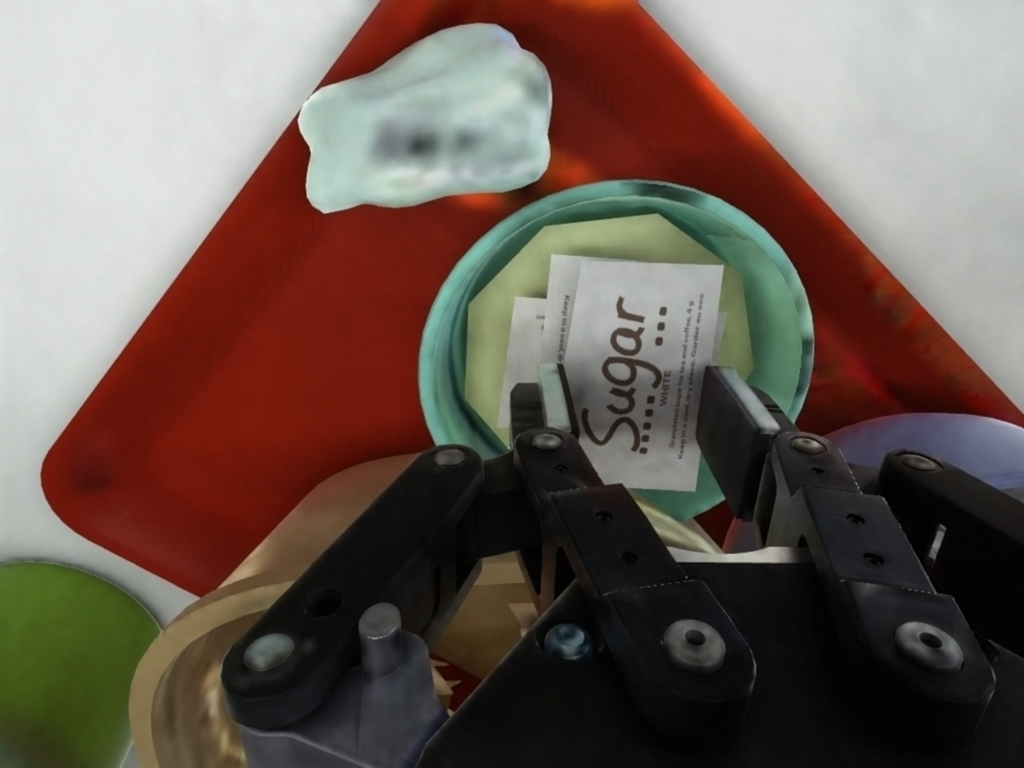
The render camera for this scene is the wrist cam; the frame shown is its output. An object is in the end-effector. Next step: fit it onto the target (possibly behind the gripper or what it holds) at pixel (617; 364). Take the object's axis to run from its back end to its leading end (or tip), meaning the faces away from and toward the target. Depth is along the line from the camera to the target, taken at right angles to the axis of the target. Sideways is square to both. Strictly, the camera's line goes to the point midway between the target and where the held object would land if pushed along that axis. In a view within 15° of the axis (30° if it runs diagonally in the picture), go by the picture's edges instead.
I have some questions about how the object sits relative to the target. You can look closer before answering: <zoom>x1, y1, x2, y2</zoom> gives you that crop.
<zoom>480, 150, 830, 500</zoom>
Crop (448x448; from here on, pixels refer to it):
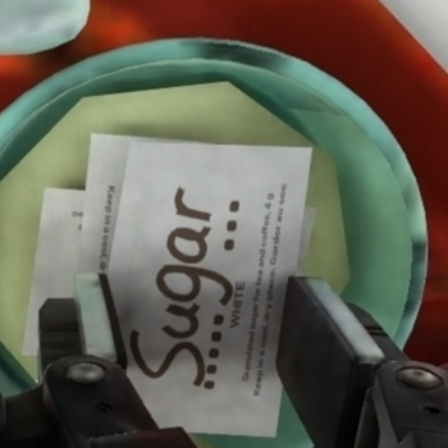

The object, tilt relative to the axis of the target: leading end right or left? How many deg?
0.4 deg right

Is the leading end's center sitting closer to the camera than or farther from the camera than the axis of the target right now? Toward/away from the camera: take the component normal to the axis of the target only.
Closer

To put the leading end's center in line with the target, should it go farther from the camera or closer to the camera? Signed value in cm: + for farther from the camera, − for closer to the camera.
+0.2

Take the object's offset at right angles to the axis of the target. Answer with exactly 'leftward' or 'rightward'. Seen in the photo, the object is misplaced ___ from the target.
rightward

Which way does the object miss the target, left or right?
right

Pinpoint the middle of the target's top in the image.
x=176, y=274

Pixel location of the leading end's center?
x=197, y=301

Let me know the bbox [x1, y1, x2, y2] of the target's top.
[96, 169, 264, 367]

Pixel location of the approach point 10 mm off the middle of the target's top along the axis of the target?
x=183, y=294

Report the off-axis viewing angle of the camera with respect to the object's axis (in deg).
29.8

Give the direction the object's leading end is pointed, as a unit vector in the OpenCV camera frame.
[-0.02, -0.46, 0.89]

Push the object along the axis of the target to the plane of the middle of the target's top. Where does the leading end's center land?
x=182, y=264

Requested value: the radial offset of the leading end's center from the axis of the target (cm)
0.3
